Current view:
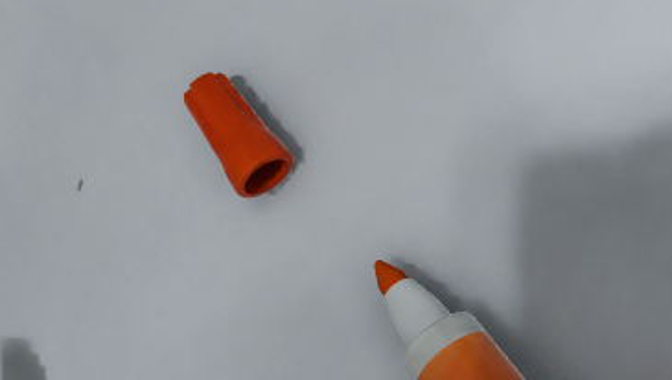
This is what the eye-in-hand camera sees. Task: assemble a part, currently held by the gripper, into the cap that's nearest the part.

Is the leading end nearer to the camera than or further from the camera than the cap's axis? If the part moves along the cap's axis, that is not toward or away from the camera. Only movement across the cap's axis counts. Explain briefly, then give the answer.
Leading end at [376, 261], cap at [266, 176]
Gap along the axis ≈ 31.1 mm
Pushed straight in, it lands at [294, 149]
Its miss has a component of 5.4 px nearer to the camera
Scale that way ≈ 2.05 px/mm
Offset = 5.4 / 2.05 = 2.6 mm
So: Nearer
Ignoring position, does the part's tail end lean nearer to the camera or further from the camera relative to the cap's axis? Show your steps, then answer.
If it were straight, the part would be seen about 72° from end-on
It's seen about 60° from end-on
Its tail end leans 72 - 60 = 12° nearer to the camera, so its leading end points further from the camera
So: Nearer
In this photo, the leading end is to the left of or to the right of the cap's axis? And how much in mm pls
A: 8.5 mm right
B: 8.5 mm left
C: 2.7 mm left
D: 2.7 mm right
A
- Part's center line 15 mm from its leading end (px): [417, 315]
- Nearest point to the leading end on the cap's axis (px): [344, 288]
